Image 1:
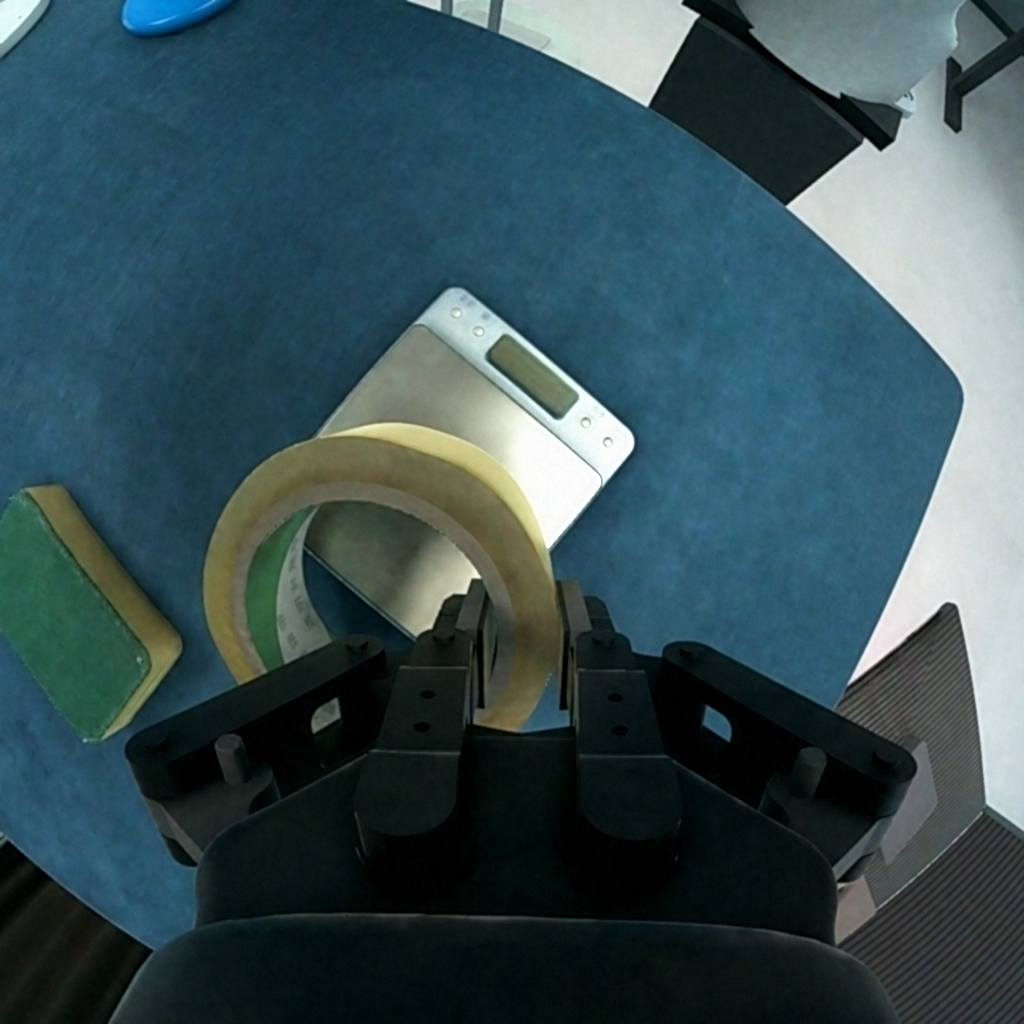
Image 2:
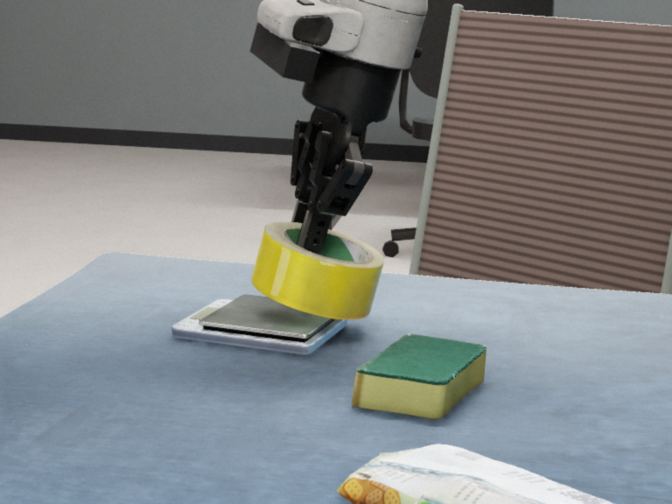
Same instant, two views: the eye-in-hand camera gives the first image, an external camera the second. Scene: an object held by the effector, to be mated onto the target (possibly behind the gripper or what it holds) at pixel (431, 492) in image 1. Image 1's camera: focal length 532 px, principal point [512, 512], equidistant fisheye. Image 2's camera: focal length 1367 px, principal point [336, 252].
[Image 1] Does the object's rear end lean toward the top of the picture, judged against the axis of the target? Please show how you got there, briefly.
Leading end at [399, 574]
30 mm back along its center line: [377, 608]
If it were straight, that would be at [389, 588]
The difference has a component of 20.7 px toward the bottom of the picture
At about 3.28 px/mm, that's 20.7 / 3.28 = 6.3 mm
Its rear end leans asin(6.3 / 30) = 12° that way, so its leading end points toward the top of the picture
So: no
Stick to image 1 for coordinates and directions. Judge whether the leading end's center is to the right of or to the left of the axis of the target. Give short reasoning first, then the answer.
Leading end at [399, 574], target at [431, 492]
Gap along the axis ≈ 17.0 mm
Pushed straight on, it lands at [403, 568]
Its miss has a component of 28.3 px to the left
Scale that way ≈ 2.6 px/mm
Offset = 28.3 / 2.6 = 10.9 mm
So: left
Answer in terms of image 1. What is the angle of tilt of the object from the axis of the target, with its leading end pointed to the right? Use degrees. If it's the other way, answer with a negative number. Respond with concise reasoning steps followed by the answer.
Leading end at [399, 574]
30 mm back along its center line: [377, 608]
If it were straight, that would be at [389, 588]
The difference has a component of 12.7 px to the left
At about 3.29 px/mm, that's 12.7 / 3.29 = 3.9 mm
Its rear end leans asin(3.9 / 30) = 7° that way, so its leading end points to the right
So: 7
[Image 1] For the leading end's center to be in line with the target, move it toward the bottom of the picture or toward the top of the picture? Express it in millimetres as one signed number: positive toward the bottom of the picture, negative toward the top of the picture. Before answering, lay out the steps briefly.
Leading end at [399, 574], target at [431, 492]
Gap along the axis ≈ 17.0 mm
Pushed straight on, it lands at [403, 568]
Its miss has a component of 76.2 px toward the bottom of the picture
Scale that way ≈ 2.61 px/mm
Offset = 76.2 / 2.61 = 29.2 mm
So: -29.2
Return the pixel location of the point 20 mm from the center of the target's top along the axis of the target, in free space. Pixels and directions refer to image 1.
[428, 491]
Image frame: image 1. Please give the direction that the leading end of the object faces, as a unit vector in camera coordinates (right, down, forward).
[0.02, -0.23, 0.97]
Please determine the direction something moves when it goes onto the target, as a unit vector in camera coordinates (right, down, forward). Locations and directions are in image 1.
[-0.11, -0.02, 0.99]
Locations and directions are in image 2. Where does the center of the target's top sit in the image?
[273, 313]
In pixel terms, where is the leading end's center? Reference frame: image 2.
[311, 294]
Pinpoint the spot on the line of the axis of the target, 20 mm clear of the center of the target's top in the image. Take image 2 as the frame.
[274, 290]
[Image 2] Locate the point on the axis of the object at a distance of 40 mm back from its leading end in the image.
[324, 251]
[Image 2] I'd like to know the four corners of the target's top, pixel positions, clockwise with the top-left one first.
[196, 321], [243, 293], [347, 305], [308, 335]
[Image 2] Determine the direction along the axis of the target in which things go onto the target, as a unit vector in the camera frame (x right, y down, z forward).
[-0.03, 0.97, 0.22]
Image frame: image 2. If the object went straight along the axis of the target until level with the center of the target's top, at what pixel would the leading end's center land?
[310, 314]
